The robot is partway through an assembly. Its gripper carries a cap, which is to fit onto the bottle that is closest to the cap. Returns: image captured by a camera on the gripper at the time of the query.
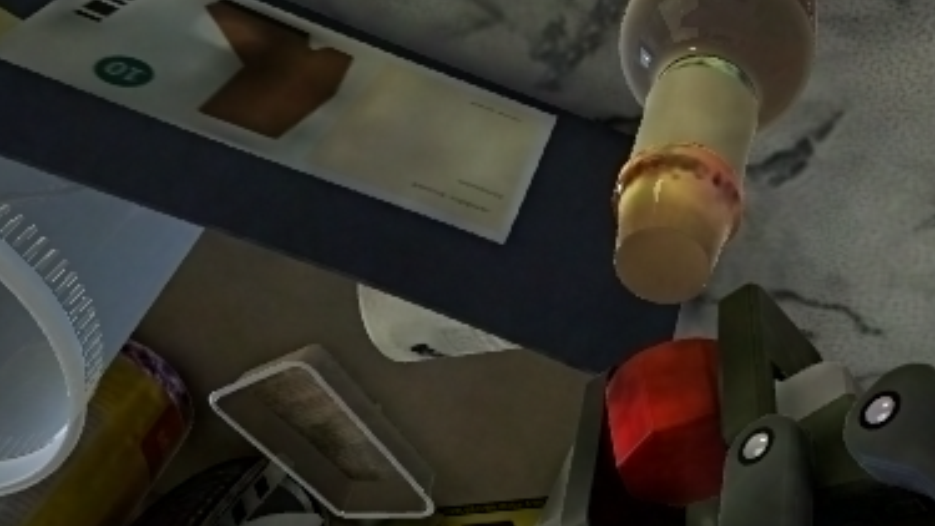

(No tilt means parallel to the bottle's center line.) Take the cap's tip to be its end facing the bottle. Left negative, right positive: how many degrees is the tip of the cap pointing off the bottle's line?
-20°

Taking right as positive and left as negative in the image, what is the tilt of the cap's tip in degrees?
-20°

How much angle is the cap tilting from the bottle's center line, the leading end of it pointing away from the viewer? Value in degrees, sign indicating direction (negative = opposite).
-7

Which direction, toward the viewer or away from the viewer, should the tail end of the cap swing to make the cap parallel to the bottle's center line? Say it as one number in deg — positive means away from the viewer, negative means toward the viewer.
-7

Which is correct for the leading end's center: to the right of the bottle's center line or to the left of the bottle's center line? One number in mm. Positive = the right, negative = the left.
7.3

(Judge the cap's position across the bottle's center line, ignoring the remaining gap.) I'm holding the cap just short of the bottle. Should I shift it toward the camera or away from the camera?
I should shift it toward the camera.

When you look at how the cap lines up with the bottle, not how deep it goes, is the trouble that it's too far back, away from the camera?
Yes

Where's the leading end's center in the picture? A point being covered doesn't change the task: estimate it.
(680,385)

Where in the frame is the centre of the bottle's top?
(662,266)

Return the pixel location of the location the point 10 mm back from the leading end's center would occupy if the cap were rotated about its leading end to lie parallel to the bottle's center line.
(671,431)

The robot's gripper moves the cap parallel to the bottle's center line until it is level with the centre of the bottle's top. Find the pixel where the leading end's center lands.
(700,280)
